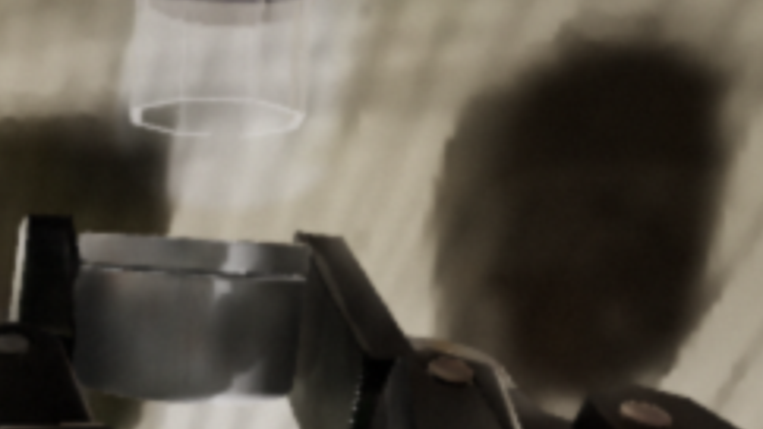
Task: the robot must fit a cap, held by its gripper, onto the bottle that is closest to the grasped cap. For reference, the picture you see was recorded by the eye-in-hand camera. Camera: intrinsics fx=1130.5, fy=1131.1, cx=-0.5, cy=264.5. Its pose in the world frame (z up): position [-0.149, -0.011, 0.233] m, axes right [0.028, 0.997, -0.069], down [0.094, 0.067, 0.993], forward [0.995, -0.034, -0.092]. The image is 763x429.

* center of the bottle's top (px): (215,119)
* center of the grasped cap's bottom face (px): (193,238)
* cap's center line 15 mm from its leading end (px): (187,348)
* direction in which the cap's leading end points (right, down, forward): [0.05, -1.00, -0.04]
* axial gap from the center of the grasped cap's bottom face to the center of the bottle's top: 19.3 mm
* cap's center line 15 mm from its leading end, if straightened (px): (187,348)
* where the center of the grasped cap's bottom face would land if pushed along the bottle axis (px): (200,98)

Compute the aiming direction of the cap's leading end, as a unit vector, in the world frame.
[-0.13, -0.02, -0.99]

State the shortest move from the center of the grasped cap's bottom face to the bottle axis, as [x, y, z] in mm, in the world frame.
[11.5, 3.9, 0.0]

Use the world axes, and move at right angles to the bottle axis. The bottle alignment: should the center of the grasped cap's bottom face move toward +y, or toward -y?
+y

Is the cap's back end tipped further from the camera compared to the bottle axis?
yes

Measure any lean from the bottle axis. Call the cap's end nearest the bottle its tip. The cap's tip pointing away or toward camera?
toward

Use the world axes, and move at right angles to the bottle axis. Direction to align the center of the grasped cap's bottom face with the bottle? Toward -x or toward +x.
+x

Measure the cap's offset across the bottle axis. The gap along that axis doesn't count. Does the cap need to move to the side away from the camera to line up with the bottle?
Yes
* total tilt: 7°
